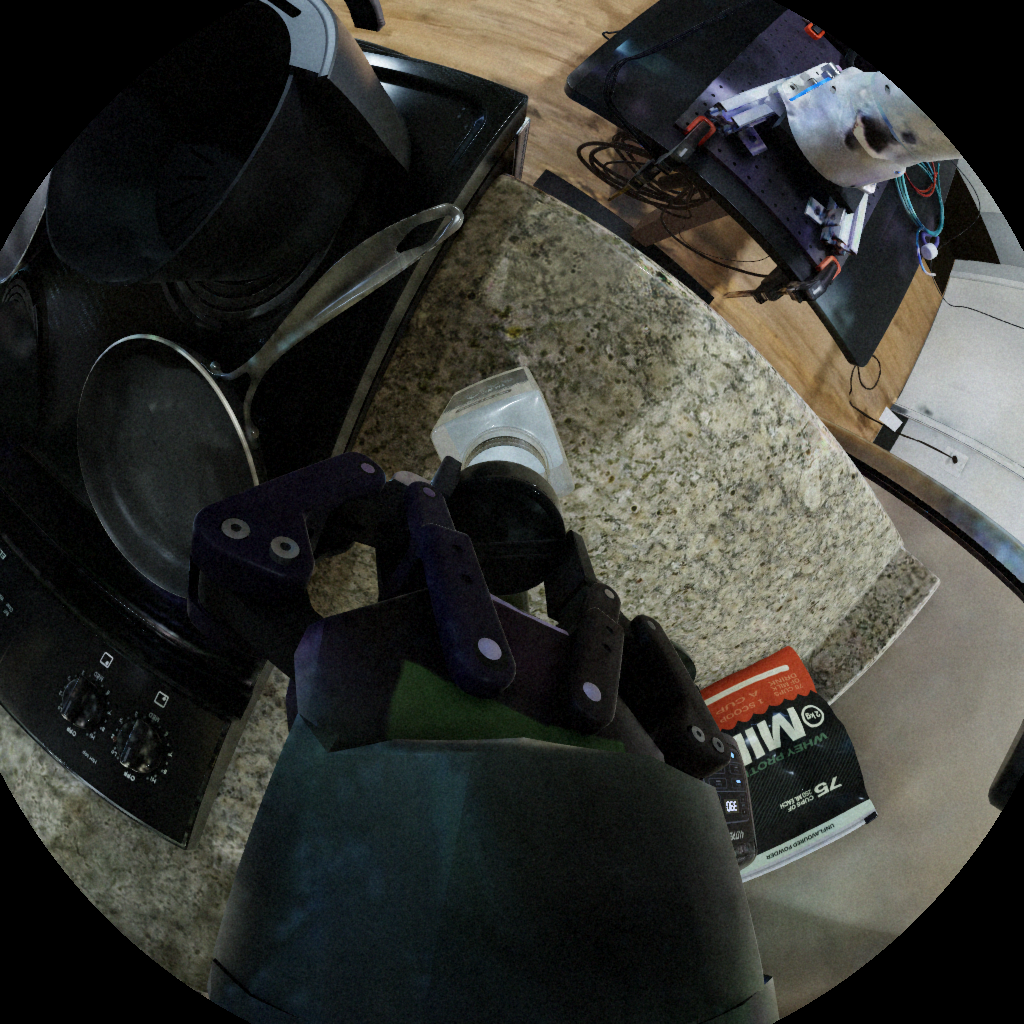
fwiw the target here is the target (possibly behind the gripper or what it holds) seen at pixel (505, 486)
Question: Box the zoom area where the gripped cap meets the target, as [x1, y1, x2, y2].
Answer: [400, 390, 610, 600]
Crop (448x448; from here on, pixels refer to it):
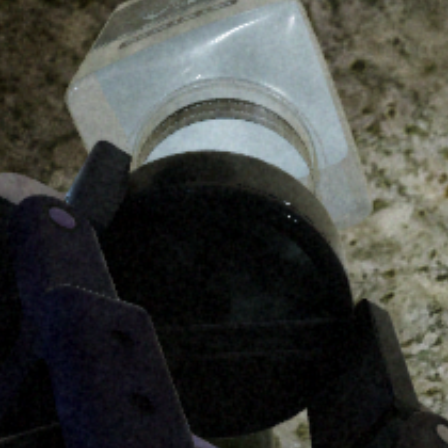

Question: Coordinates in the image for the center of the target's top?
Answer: [224, 206]

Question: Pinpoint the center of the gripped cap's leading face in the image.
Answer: [211, 276]

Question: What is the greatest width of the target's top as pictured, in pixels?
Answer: 194 px

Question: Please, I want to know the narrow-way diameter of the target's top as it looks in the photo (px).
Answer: 176 px

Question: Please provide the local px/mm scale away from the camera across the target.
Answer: 3.7

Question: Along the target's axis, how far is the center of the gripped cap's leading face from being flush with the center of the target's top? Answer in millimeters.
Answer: 42.4 mm

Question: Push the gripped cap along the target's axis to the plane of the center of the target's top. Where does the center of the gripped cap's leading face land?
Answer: [211, 193]

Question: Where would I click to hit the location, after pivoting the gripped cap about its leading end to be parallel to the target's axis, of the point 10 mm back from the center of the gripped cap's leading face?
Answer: [210, 301]

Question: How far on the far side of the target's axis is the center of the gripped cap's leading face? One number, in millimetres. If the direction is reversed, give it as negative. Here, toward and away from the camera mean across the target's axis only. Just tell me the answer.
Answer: -3.4

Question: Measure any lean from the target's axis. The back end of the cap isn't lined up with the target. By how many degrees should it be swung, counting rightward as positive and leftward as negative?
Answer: +3°
